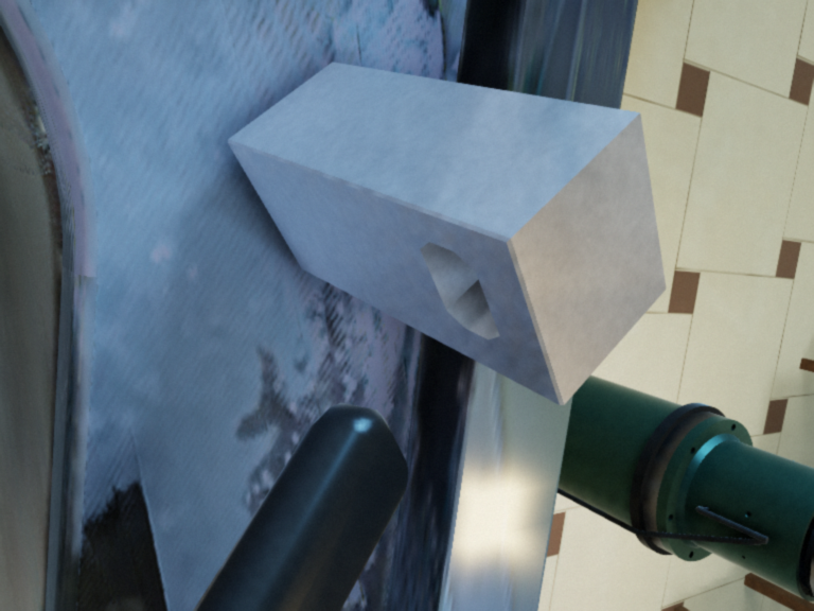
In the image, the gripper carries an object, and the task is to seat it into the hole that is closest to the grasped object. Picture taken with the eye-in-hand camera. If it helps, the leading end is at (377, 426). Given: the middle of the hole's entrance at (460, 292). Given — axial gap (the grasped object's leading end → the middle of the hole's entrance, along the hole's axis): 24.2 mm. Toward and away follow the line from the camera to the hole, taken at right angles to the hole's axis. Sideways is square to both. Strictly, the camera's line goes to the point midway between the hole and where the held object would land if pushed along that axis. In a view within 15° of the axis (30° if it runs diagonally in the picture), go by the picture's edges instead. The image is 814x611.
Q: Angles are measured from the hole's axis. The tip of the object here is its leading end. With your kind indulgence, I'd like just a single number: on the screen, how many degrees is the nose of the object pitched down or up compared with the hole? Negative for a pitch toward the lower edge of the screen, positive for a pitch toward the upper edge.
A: +12°
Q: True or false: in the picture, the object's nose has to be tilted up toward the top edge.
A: False
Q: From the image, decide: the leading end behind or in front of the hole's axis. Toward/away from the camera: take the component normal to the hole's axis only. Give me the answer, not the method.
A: in front
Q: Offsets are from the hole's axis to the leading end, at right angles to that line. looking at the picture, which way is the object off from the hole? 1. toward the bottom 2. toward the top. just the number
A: 1
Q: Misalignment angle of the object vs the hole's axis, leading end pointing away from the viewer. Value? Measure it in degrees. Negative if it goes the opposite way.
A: 15
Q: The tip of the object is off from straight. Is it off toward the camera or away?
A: away
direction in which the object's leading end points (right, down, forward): [0.44, -0.69, 0.58]
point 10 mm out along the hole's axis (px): (416, 335)
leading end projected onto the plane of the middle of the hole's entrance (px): (486, 316)
